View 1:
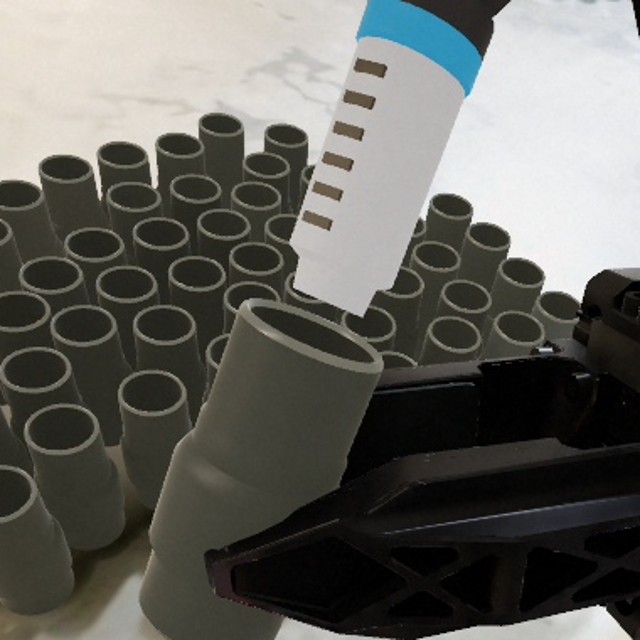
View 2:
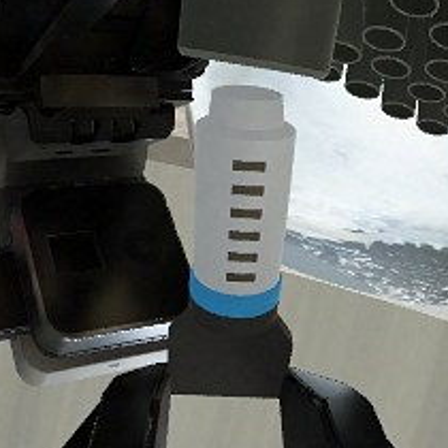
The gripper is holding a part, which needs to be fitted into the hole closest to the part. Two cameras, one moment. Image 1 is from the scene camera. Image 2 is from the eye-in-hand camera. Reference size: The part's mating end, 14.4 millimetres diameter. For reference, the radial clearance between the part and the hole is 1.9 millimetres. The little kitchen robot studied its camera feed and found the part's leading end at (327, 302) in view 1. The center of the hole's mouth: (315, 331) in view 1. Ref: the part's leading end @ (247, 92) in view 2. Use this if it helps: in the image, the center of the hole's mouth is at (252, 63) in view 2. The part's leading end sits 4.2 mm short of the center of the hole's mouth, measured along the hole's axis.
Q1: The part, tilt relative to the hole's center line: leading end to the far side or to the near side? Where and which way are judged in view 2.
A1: Near side

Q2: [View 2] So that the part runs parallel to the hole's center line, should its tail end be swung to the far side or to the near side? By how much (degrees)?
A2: 8° to the near side

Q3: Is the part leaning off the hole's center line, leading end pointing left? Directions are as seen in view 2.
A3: Yes

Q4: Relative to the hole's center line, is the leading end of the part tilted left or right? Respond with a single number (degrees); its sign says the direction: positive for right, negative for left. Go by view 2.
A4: -5
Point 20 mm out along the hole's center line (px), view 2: (233, 196)

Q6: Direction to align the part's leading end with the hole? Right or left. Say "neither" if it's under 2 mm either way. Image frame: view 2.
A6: neither
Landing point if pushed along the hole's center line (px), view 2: (251, 63)
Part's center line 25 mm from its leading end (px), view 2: (238, 244)
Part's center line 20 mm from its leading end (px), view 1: (382, 152)
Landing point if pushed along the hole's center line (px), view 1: (317, 331)
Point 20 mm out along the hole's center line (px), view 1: (370, 183)
